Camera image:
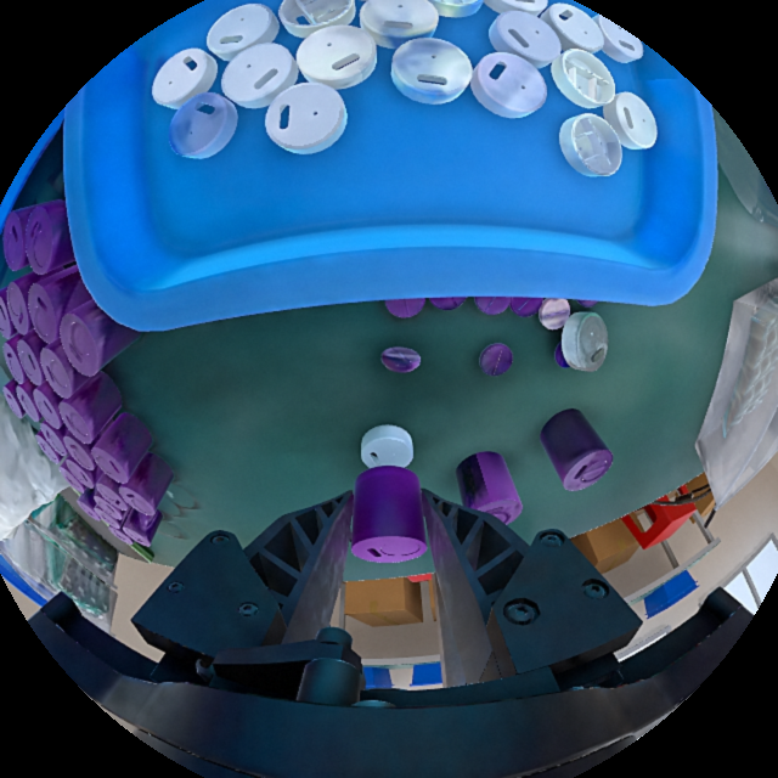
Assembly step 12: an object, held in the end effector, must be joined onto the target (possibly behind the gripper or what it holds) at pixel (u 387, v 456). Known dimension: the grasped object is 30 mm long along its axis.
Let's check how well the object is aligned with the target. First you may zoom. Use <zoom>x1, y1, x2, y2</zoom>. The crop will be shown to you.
<zoom>310, 420, 510, 620</zoom>
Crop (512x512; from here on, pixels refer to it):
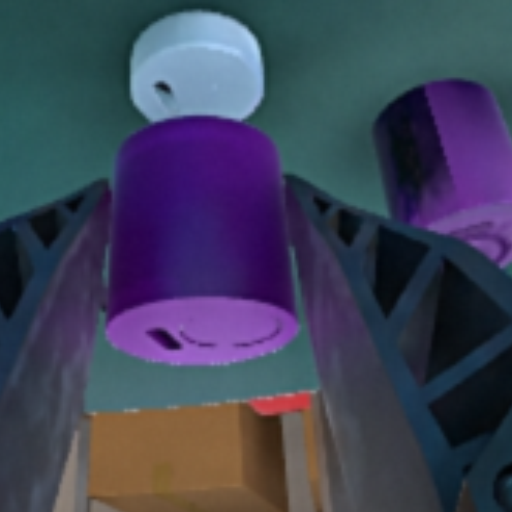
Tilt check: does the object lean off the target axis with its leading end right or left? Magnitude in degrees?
0 degrees
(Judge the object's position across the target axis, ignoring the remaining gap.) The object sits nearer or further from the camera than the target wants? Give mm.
Further, 5 mm.
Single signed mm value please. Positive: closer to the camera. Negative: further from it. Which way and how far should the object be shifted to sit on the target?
5
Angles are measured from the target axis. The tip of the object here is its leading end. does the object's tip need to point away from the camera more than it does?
yes
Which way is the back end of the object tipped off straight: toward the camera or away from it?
The back end is tipped away from the camera.
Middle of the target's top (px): [197, 91]
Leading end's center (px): [197, 164]
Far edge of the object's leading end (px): [198, 207]
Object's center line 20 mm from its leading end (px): [200, 273]
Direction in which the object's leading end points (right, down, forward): [-0.03, -0.61, 0.79]
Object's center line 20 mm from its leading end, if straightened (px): [200, 269]
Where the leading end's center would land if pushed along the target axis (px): [195, 111]
